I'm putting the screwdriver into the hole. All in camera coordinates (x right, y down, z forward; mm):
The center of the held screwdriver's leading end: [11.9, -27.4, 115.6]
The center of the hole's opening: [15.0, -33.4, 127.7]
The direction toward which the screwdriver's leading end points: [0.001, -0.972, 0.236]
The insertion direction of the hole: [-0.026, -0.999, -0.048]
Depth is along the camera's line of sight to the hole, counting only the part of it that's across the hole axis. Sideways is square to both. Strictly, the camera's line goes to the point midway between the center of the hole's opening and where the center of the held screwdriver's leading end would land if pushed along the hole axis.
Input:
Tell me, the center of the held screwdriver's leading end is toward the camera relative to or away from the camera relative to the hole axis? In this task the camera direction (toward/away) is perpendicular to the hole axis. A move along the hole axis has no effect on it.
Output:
toward
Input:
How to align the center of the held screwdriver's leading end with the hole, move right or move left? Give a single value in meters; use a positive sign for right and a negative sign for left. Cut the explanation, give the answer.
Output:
0.002
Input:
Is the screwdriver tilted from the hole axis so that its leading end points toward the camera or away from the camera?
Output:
away
